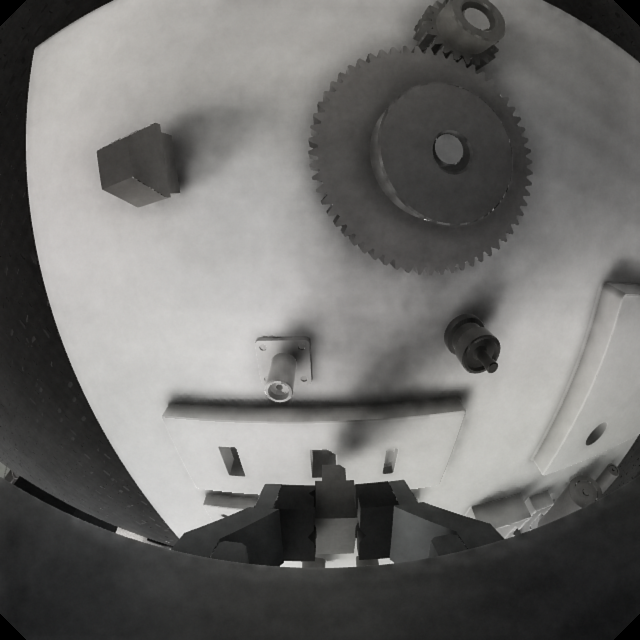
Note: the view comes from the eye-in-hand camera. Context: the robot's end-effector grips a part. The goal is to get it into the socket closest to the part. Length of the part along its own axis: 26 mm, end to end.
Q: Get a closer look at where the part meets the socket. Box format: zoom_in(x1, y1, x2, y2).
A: zoom_in(230, 410, 430, 610)
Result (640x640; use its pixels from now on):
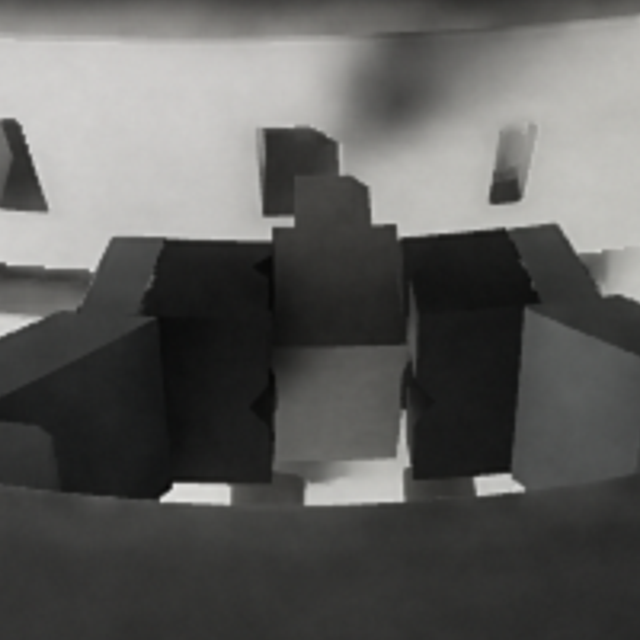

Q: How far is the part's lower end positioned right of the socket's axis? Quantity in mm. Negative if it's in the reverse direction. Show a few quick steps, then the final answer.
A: Leading end at (331, 226), socket at (299, 175)
Gap along the axis ≈ 10.9 mm
Pushed straight in, it lands at (328, 155)
Its miss has a component of 29.5 px right
Scale that way ≈ 8.15 px/mm
Offset = 29.5 / 8.15 = 3.6 mm
So: 3.6

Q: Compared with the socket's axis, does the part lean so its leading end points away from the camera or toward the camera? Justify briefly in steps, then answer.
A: Leading end at (331, 226)
20 mm back along its center line: (335, 362)
If it were straight, that would be at (337, 378)
The difference has a component of 13.4 px toward the camera
At about 4.14 px/mm, that's 13.4 / 4.14 = 3.2 mm
Its back end leans asin(3.2 / 20) = 9° that way, so its leading end points away from the camera
So: Away

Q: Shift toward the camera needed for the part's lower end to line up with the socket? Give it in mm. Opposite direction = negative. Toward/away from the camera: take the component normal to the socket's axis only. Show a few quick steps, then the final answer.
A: Leading end at (331, 226), socket at (299, 175)
Gap along the axis ≈ 10.9 mm
Pushed straight in, it lands at (328, 155)
Its miss has a component of 19.2 px toward the camera
Scale that way ≈ 4.89 px/mm
Offset = 19.2 / 4.89 = 3.9 mm
So: -3.9

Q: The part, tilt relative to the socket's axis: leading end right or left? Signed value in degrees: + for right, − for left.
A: 0

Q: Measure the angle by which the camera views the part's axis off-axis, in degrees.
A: 46°
